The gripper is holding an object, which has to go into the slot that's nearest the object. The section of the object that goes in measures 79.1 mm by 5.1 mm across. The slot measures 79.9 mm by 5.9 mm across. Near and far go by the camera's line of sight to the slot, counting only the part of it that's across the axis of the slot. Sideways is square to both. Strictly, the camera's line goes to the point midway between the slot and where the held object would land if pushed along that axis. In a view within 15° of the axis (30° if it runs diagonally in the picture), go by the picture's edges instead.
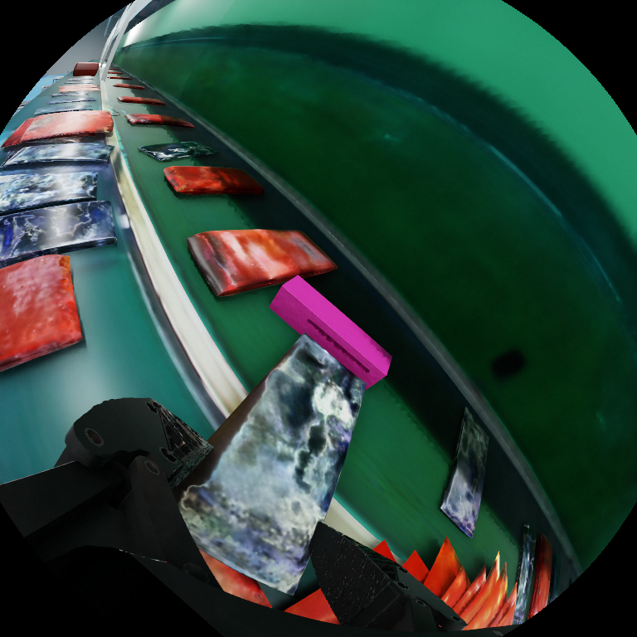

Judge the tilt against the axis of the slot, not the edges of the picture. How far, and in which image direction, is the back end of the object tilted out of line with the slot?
2.3° to the right

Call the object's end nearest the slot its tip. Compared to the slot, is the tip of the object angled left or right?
Left.

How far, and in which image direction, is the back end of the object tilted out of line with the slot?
2.3° to the right

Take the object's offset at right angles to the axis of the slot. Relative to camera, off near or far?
Far

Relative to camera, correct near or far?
Near

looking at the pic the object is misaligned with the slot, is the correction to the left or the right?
to the left

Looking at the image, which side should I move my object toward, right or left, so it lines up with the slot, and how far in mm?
Left, 4.3 mm

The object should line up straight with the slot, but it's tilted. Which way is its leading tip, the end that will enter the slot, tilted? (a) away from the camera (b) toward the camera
a

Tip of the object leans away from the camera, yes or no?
Yes

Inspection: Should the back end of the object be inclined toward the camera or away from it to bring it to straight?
The back end should be inclined 9.2° away from the camera.
